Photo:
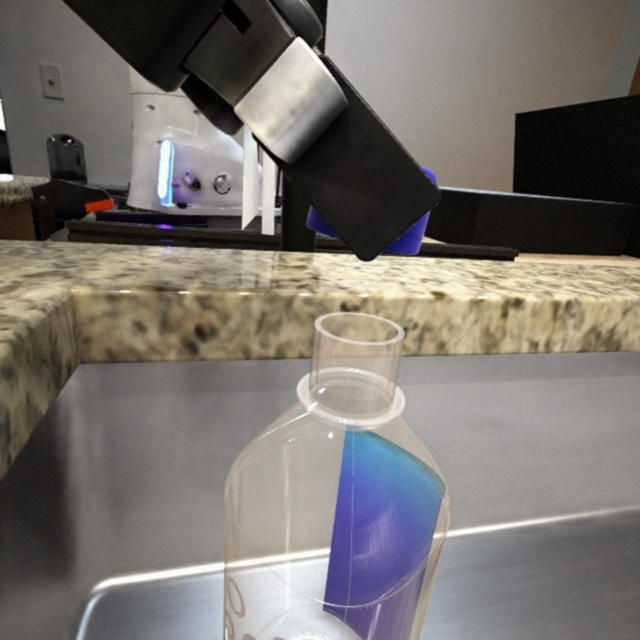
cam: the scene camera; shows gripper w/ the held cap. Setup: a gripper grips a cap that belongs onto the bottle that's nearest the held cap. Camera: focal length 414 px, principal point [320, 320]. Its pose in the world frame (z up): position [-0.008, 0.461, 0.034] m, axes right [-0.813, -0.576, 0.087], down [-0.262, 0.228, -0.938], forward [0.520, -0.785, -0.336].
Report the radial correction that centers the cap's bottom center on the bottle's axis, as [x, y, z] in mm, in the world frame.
[-2.0, -1.0, 0.0]

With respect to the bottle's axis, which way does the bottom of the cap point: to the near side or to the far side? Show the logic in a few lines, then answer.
If it were straight, the cap would be seen about 82° from end-on
It's seen about 84° from end-on
Its top leans 84 - 82 = 2° to the far side, so its bottom points to the near side
Answer: Near side

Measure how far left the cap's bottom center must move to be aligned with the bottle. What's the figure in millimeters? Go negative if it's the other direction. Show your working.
Bottom at [361, 238], bottle at [359, 327]
Gap along the axis ≈ 24.3 mm
Pushed straight on, it lands at [351, 325]
Its miss has a component of 8.1 px left
Scale that way ≈ 3.59 px/mm
Offset = 8.1 / 3.59 = 2.3 mm
Answer: -2.3

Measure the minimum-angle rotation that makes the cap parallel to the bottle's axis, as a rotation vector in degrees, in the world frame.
[-6, 6, 0]

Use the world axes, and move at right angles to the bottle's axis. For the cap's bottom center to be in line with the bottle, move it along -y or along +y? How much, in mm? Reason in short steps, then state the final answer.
Move right ≈ 2.3 mm, along [-0.88, -0.47, 0.00]
Move to the far side ≈ -0.1 mm, along [0.47, -0.88, 0.00]
y: 2.3 × -0.47 + -0.1 × -0.88 = -1.0 mm
Answer: 1.0 mm -y
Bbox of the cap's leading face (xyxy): [306, 224, 417, 255]
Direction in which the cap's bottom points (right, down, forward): [-0.23, 0.92, 0.31]
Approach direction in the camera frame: [-0.09, 0.94, 0.34]
